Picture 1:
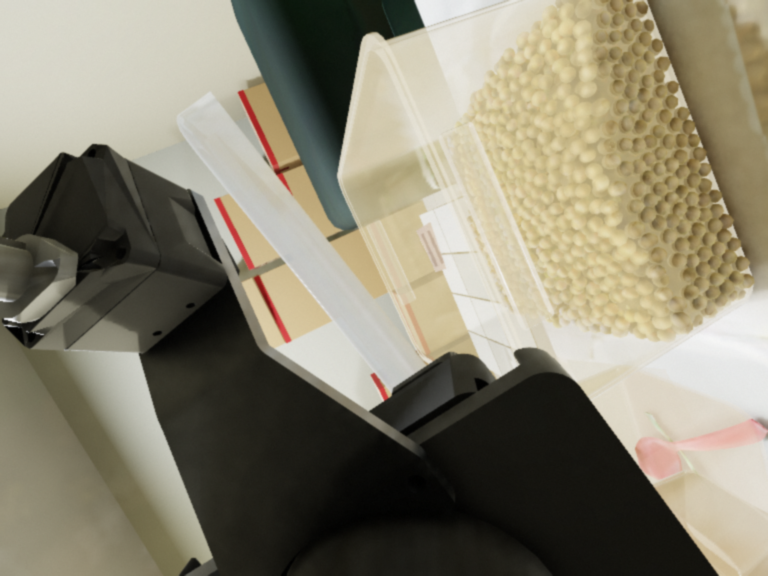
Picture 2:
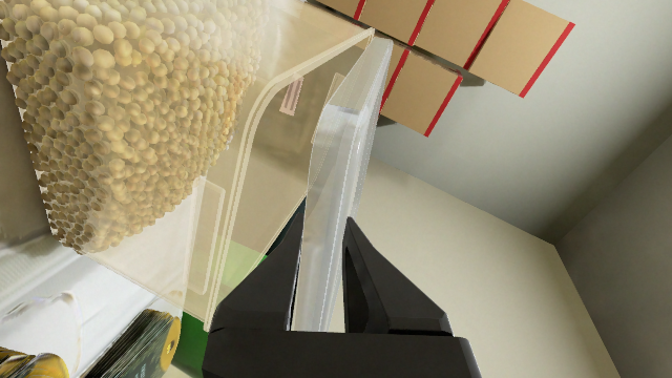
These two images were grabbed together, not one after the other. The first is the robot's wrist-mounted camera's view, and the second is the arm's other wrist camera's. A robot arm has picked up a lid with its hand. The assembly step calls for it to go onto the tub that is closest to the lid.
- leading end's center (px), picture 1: (359, 281)
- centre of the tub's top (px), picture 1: (404, 262)
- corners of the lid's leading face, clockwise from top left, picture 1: (193, 70), (521, 486), (414, 352), (290, 194)
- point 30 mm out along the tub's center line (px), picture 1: (370, 278)
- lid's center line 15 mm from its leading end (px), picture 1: (343, 293)
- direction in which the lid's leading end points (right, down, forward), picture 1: [0.78, -0.62, 0.04]
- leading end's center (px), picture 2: (339, 184)
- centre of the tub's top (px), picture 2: (302, 163)
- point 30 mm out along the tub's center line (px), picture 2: (331, 177)
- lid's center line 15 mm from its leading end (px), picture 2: (355, 188)
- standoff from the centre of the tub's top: 38.9 mm
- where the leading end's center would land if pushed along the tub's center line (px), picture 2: (301, 165)
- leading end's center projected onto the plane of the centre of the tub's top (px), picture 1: (403, 259)

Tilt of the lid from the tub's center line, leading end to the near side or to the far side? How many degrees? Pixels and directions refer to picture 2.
far side, 3 deg

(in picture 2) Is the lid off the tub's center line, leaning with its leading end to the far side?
yes

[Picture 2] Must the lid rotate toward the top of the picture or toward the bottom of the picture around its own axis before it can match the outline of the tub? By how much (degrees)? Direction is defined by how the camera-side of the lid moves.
down, 1 deg

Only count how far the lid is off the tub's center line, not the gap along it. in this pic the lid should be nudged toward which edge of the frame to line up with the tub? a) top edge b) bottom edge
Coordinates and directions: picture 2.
a

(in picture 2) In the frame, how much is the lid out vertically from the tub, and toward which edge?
2.8 mm, toward the bottom edge

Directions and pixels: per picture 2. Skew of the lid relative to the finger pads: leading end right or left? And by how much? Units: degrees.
left, 76 deg

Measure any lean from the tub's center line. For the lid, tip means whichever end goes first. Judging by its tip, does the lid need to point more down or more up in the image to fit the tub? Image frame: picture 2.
up

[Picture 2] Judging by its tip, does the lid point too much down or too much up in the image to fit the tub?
down
